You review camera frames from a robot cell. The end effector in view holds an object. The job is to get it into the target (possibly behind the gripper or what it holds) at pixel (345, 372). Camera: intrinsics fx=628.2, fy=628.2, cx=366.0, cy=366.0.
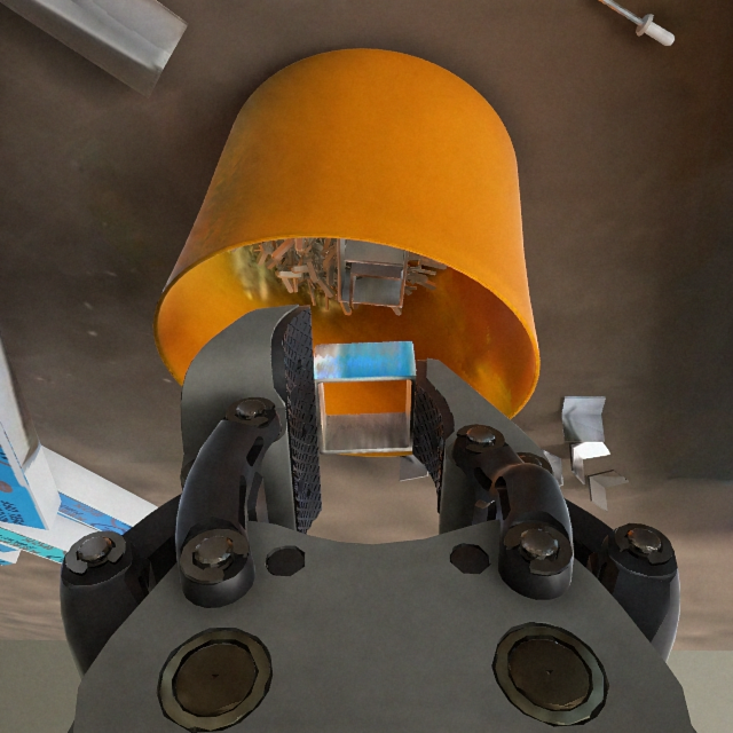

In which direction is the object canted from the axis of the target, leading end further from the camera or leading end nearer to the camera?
Further

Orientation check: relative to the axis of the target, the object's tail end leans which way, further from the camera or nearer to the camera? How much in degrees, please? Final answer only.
17.8 deg nearer

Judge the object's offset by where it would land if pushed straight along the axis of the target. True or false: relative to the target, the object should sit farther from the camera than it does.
True

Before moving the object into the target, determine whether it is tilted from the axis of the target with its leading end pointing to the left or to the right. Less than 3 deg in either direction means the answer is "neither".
Left

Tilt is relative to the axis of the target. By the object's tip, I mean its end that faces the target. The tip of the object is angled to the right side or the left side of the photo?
It is angled to the left side.

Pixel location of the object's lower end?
(364, 381)

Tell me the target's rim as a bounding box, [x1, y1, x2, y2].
[158, 238, 534, 455]

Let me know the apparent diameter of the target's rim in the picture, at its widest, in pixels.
381

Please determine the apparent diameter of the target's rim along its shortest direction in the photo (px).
212

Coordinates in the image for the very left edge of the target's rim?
(160, 349)

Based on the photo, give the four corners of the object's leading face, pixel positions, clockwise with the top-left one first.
(314, 343), (412, 341), (410, 416), (321, 418)

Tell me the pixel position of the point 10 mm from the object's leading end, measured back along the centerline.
(365, 407)

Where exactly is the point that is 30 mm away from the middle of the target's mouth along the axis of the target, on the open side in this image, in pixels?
(333, 459)

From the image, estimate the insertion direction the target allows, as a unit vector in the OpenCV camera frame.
[0.09, -0.83, 0.56]

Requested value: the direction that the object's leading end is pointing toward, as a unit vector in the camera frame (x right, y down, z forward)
[-0.02, -0.63, 0.78]

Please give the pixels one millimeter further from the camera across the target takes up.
1.7

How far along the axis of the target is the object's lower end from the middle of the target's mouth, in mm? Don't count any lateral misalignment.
16.6 mm

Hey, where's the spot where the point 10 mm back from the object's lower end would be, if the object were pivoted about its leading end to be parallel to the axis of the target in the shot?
(361, 414)

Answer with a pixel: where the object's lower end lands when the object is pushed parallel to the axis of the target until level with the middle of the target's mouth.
(370, 332)

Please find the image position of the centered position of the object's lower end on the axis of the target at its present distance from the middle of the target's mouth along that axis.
(338, 419)
